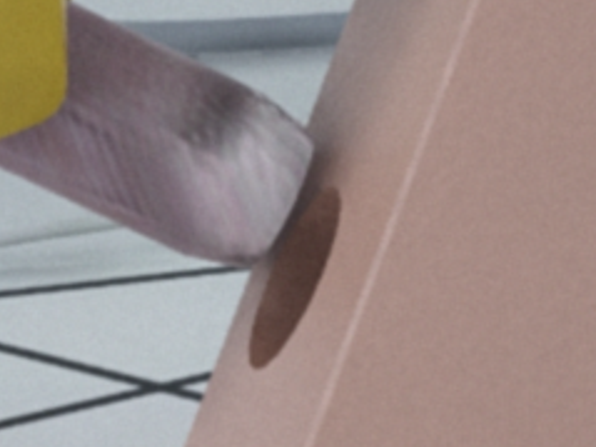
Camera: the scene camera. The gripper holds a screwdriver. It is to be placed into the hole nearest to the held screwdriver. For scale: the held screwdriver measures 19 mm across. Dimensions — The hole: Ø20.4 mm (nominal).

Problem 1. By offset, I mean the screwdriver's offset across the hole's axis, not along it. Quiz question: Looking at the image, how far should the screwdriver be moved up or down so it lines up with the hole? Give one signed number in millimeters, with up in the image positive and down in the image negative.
-6.7 mm
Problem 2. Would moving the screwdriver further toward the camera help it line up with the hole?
Yes
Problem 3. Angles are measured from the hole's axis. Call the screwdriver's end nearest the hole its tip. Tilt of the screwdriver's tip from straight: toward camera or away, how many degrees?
Toward, 7°
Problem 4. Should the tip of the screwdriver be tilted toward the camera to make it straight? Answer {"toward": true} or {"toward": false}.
{"toward": false}
